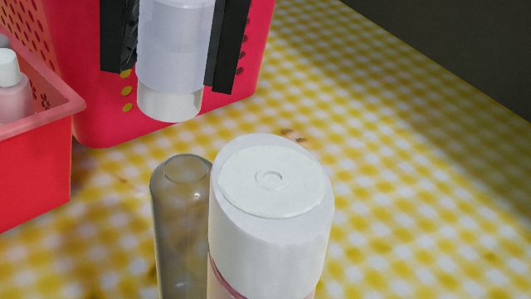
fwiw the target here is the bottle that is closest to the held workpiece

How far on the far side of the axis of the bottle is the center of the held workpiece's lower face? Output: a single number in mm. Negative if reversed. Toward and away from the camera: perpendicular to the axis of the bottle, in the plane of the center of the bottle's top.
-0.6

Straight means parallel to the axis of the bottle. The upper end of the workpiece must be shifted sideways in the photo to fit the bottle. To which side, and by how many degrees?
Left, 7°

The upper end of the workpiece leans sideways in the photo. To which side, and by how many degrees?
Right, 7°

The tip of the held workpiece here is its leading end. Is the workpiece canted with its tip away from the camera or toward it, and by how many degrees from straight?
Tip away from the camera, 3°

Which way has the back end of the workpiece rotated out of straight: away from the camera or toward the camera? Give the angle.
Toward the camera, 3°

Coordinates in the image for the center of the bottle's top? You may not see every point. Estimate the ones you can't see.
x=185, y=167

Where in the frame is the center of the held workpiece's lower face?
x=169, y=102

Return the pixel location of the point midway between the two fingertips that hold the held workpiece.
x=173, y=63

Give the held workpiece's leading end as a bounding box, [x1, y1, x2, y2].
[136, 84, 200, 122]

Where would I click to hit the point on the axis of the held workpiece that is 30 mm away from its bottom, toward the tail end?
x=176, y=29

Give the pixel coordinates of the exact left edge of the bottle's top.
x=163, y=168

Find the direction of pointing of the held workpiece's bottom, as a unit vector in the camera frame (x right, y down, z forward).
[-0.20, 0.74, 0.64]

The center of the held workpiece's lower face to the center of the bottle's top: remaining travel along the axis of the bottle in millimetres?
32.2 mm

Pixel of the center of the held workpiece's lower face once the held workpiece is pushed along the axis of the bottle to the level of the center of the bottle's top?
x=172, y=168
